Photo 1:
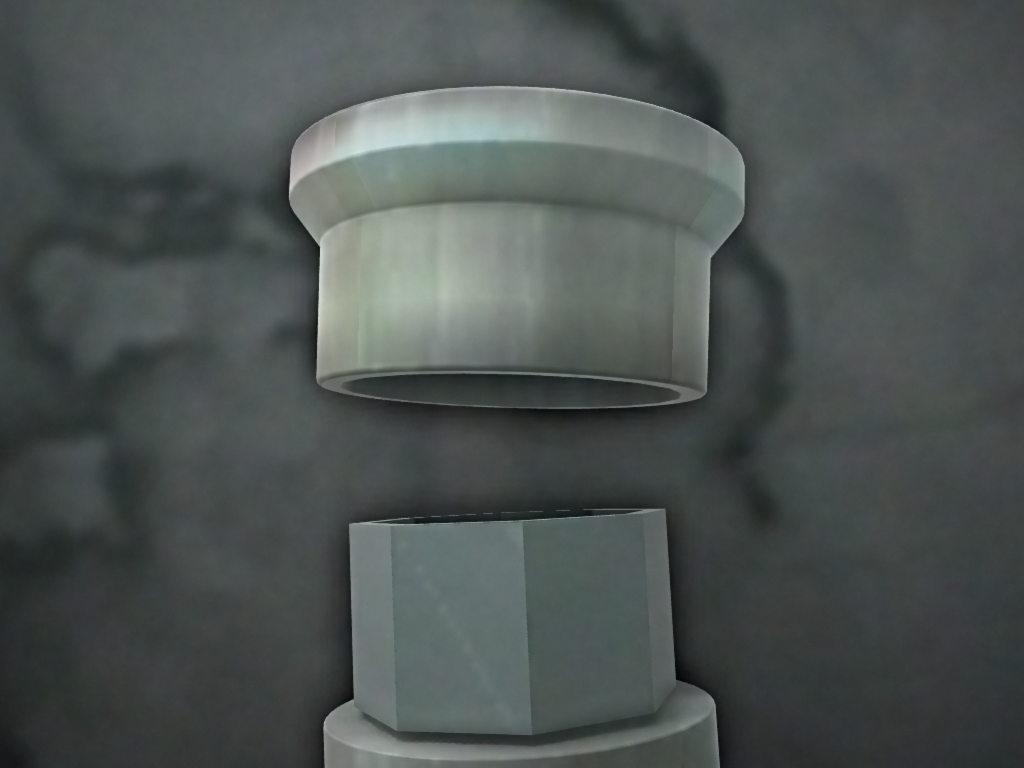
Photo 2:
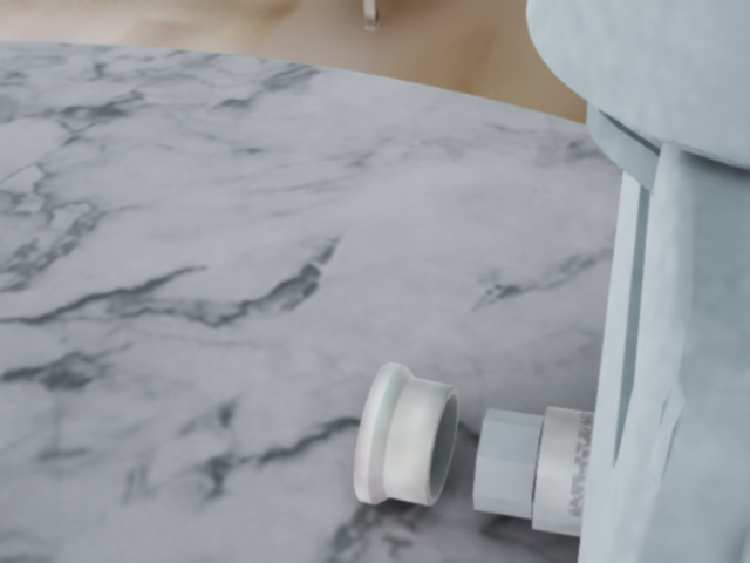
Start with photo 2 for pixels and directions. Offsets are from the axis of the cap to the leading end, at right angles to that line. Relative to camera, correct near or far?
Near
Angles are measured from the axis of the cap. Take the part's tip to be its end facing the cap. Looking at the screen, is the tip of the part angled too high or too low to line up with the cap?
Too low
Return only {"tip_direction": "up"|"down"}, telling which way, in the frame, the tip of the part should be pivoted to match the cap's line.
{"tip_direction": "up"}
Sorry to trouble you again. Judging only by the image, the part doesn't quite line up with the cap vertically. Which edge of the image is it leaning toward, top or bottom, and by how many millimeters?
Bottom, 1 mm
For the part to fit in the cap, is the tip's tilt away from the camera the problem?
No
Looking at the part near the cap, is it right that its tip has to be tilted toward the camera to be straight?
No
